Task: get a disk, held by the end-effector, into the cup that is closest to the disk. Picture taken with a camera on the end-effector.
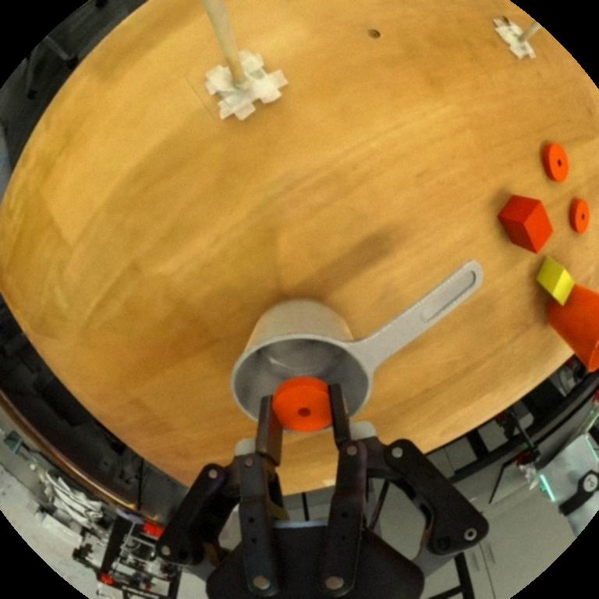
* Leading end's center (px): (304, 400)
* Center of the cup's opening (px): (301, 394)
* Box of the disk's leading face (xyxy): [273, 376, 335, 421]
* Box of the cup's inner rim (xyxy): [234, 338, 368, 431]
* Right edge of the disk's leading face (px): (335, 400)
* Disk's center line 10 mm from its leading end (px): (303, 411)
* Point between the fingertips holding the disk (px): (304, 399)
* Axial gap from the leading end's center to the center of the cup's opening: 4.2 mm
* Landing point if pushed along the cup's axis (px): (304, 395)
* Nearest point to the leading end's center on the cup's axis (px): (301, 399)
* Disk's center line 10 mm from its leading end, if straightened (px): (304, 413)

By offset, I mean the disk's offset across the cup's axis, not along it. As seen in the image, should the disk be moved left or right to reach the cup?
Left

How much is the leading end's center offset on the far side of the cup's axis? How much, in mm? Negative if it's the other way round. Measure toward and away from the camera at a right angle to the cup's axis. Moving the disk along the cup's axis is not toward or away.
1.1

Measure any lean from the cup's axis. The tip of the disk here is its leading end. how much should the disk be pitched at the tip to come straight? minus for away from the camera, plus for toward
+6°

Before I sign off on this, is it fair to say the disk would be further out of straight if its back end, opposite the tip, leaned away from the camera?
No
